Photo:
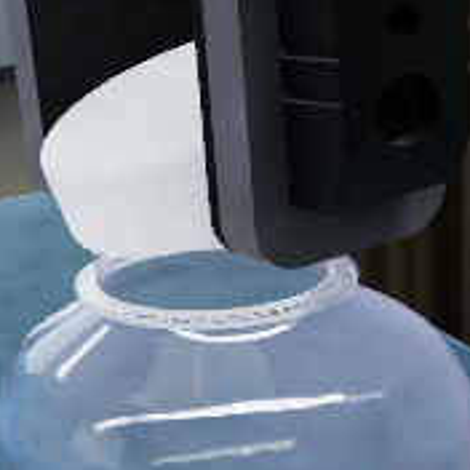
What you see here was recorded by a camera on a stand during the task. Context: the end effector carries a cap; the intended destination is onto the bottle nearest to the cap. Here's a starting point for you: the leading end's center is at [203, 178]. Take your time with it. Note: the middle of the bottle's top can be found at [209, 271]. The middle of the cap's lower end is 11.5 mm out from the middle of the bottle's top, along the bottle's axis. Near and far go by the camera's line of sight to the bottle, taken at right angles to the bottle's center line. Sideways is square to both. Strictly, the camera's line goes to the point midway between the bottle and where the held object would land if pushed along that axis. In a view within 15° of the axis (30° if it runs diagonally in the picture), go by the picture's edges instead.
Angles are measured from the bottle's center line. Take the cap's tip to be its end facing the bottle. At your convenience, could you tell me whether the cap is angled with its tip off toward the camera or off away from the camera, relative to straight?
Away
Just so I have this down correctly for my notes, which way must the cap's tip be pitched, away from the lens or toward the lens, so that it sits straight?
Toward
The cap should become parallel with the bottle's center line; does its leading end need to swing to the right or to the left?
left
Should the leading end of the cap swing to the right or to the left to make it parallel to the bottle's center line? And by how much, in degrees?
17° left
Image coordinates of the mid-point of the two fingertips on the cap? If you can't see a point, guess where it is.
[206, 155]
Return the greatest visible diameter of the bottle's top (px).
285
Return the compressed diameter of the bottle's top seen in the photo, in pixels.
85
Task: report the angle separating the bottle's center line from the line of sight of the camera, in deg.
71
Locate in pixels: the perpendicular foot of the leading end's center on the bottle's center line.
[201, 178]
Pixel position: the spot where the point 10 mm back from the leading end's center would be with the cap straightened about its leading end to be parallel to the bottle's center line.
[196, 93]
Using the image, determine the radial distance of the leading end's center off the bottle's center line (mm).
0
